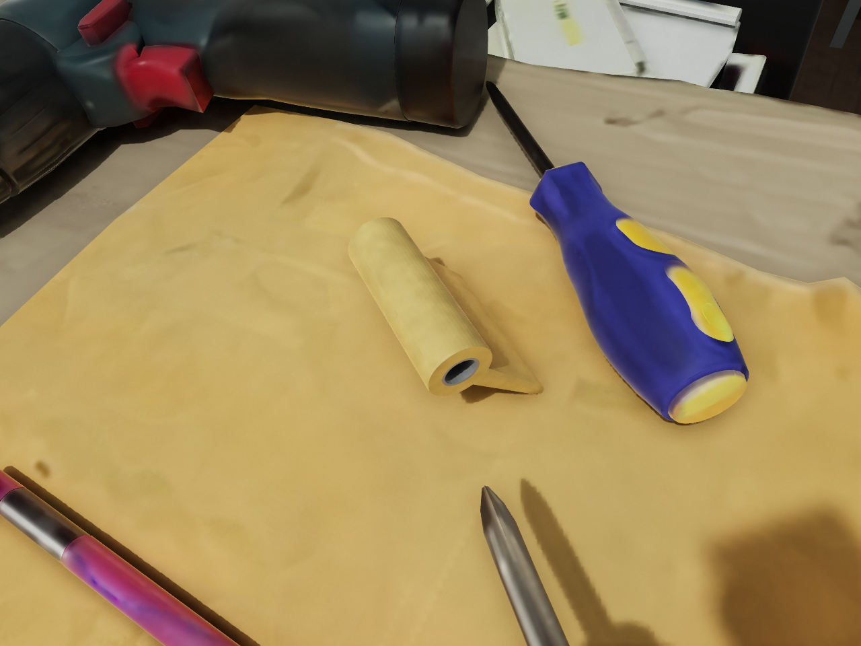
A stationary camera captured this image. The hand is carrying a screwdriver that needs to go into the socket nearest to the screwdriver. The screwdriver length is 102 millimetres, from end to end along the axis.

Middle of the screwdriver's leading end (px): [484, 487]
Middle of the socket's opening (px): [460, 372]
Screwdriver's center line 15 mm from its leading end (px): [514, 565]
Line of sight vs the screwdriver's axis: 60°
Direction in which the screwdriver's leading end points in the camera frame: [-0.25, -0.64, 0.73]
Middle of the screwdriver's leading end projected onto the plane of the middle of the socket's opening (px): [421, 379]
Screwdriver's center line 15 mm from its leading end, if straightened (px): [530, 564]
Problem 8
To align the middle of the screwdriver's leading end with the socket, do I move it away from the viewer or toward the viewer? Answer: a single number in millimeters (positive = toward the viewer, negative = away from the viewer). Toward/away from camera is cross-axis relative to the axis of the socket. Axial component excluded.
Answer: -6
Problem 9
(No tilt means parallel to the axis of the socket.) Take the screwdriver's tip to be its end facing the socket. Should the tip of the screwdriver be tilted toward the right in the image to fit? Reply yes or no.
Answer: no
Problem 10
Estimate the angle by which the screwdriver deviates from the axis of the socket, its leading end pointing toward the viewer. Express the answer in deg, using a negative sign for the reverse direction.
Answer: -12
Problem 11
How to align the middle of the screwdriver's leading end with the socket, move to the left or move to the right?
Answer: Right
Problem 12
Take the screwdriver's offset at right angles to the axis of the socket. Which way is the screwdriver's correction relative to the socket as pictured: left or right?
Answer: Right
